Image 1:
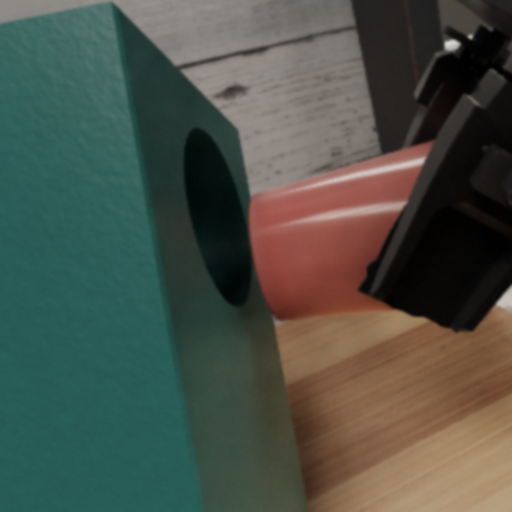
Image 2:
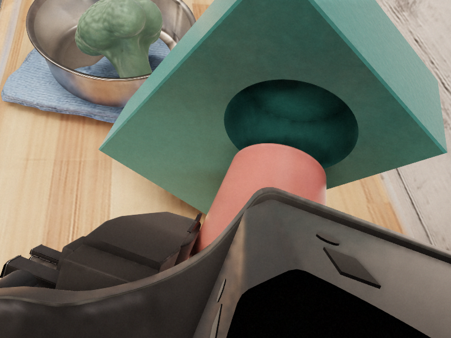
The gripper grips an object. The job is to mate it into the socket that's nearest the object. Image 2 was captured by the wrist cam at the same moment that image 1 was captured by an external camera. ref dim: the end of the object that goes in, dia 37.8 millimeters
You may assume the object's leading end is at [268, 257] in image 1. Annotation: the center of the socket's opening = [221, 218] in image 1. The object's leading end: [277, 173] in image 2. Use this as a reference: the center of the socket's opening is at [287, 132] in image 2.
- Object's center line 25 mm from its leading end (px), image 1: [366, 238]
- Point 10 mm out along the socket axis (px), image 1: [262, 210]
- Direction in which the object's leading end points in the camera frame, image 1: [-0.98, 0.19, 0.01]
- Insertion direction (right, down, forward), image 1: [-0.98, 0.20, 0.01]
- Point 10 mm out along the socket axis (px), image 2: [282, 156]
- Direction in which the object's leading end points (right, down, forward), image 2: [0.27, -0.80, 0.54]
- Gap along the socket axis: 7.4 mm
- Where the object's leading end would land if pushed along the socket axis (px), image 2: [281, 156]
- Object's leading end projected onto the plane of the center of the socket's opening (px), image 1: [239, 263]
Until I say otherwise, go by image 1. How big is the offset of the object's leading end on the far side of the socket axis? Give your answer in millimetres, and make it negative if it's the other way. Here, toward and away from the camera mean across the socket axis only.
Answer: +6.4
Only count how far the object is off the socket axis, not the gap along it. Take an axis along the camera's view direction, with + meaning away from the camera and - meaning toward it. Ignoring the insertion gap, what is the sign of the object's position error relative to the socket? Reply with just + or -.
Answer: +
